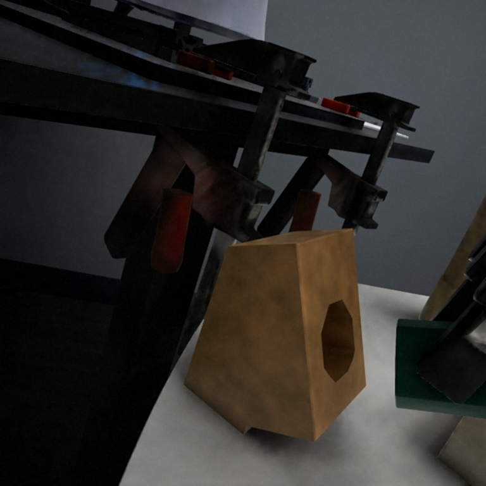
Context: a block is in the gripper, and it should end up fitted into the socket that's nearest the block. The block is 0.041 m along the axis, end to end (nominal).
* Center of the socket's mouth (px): (339,339)
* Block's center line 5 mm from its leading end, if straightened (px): (406,362)

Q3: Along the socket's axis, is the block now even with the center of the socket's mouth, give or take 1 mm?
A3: No

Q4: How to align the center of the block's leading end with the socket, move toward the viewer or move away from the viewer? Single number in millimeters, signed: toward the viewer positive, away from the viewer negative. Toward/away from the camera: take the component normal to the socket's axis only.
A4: -0.5
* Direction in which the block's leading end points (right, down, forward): [-0.93, 0.00, 0.36]
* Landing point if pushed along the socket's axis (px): (338,354)

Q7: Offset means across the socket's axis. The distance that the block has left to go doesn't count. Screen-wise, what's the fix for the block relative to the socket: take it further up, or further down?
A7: Take it further up on the screen.

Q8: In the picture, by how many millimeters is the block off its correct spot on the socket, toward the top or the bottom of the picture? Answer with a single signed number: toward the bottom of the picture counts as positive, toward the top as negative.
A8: +7.6 mm
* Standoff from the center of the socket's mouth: 28.9 mm

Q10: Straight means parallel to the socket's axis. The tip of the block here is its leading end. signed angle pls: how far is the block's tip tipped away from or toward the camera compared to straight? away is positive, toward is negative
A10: -14.2°

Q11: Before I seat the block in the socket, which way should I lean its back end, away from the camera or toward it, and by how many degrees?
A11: Toward the camera, by 14.2 degrees.
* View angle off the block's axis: 87.3°
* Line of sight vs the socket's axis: 66.6°
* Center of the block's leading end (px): (395,361)
